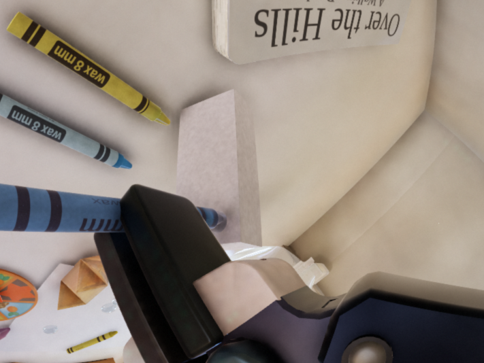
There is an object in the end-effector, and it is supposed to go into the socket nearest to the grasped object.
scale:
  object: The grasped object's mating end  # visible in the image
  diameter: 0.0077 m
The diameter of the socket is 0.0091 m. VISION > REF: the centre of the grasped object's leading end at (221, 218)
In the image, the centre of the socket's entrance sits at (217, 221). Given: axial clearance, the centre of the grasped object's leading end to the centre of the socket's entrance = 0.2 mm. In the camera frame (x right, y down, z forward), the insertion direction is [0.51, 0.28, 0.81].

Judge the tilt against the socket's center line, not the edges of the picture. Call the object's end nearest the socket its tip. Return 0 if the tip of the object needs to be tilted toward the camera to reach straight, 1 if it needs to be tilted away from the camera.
0
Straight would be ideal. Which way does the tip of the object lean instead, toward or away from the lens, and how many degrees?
Away from the lens, 7°
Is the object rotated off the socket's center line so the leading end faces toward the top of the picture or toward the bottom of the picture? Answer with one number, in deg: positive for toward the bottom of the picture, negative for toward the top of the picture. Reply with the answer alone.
-9
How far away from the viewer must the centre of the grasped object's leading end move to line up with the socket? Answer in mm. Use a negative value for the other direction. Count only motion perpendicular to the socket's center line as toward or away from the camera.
1.6
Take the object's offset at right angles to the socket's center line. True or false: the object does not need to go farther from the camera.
False
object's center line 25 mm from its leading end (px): (184, 217)
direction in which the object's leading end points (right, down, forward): [0.45, 0.11, 0.88]
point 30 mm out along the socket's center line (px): (165, 204)
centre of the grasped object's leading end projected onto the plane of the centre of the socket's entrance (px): (221, 218)
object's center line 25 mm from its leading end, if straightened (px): (180, 204)
